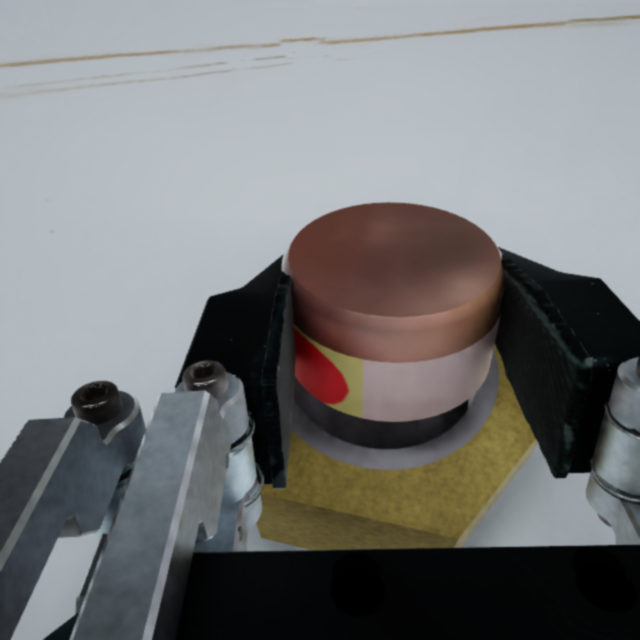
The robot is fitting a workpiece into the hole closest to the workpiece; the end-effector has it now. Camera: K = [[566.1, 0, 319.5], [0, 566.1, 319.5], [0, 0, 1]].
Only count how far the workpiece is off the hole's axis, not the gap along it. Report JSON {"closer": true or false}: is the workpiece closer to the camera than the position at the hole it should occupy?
{"closer": true}

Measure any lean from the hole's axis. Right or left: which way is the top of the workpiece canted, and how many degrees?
Left, 3.1 degrees

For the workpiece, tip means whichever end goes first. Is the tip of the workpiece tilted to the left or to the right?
The tip is tilted to the right.

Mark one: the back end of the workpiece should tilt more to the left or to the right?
right

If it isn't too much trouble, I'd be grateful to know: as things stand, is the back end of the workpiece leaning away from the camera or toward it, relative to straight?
Away

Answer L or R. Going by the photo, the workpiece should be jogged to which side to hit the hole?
L
